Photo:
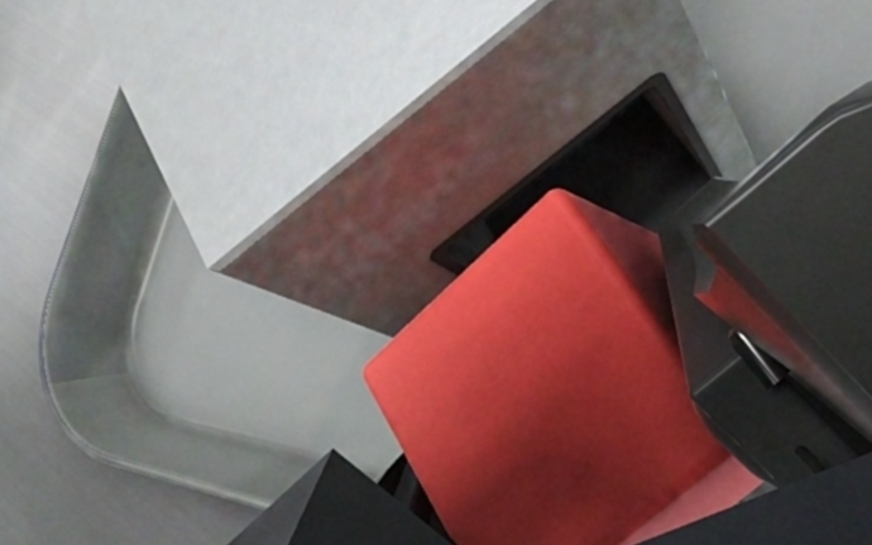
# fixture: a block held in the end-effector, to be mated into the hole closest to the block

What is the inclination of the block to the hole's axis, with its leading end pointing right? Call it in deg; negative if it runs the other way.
-0.3
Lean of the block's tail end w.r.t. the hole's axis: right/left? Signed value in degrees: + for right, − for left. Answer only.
0.3
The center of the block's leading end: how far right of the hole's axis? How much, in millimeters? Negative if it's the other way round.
-14.8
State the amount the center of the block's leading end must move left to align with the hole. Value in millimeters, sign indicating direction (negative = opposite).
-14.8
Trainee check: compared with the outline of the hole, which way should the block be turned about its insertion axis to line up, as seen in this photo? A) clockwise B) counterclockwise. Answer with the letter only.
A
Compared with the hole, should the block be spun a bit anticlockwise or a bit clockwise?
clockwise
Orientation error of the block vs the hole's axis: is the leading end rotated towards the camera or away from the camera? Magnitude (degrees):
Towards, 1.1°
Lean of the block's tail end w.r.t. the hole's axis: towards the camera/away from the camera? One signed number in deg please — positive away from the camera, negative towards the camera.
1.1
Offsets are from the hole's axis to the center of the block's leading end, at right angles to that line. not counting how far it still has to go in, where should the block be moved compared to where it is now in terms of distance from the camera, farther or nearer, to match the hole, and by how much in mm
farther, 7.7 mm
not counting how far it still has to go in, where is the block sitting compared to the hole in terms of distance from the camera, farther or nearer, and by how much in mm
nearer, 7.7 mm
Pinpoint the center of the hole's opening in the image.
[594, 214]
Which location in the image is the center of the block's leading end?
[528, 297]
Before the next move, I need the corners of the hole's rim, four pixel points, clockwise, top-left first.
[440, 252], [655, 82], [716, 184], [548, 315]
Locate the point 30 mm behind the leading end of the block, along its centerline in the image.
[647, 475]
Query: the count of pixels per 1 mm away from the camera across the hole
3.0
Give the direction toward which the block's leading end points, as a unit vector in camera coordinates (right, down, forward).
[-0.54, -0.74, 0.39]
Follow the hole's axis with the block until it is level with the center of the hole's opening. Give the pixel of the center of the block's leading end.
[498, 251]
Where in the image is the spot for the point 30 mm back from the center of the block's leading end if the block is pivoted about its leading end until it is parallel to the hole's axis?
[645, 475]
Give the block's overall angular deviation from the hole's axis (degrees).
1.1°
